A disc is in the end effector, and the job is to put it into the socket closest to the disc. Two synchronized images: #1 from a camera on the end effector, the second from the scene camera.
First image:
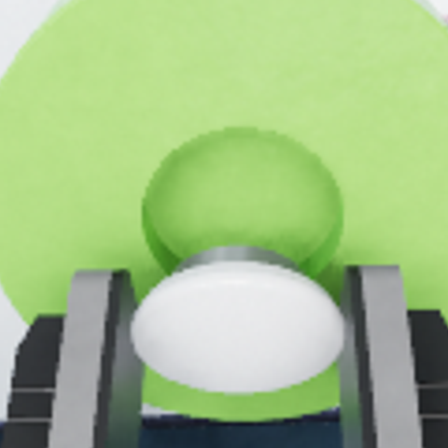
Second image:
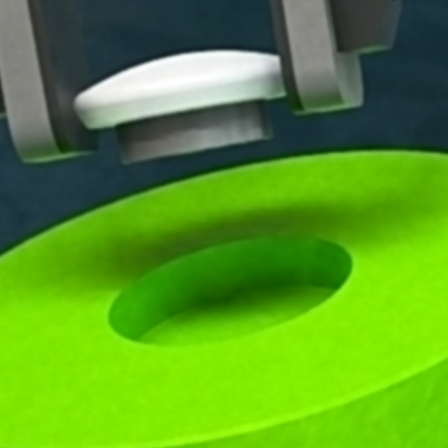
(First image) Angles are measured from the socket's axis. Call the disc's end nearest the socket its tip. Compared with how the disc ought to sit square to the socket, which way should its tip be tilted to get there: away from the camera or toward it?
Away from the camera
